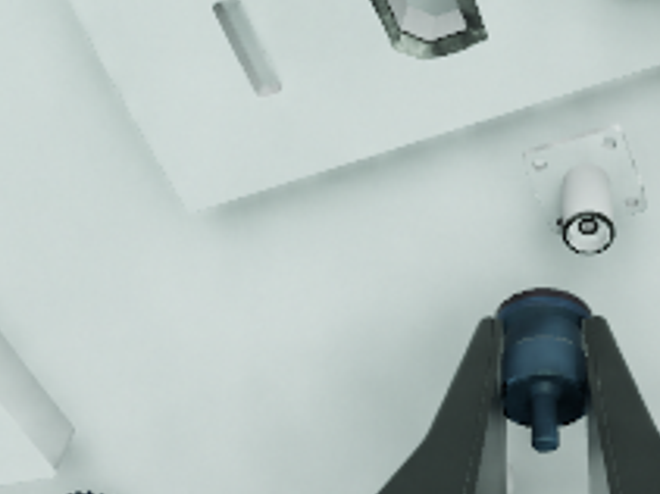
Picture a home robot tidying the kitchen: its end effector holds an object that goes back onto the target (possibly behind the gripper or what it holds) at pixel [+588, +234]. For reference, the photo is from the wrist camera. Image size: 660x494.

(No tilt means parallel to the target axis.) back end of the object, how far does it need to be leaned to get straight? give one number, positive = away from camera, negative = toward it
-9°

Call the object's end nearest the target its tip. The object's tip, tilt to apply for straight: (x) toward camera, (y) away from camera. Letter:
y

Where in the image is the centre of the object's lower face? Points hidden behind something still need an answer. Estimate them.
(543,319)

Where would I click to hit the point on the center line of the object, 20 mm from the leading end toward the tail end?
(545,435)

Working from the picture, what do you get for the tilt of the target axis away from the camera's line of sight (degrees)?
35°

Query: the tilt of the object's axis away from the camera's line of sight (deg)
49°

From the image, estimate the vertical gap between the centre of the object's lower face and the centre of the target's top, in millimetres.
19.7 mm

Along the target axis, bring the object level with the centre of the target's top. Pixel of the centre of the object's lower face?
(544,238)

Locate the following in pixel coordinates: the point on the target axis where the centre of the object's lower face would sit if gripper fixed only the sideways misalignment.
(593,315)
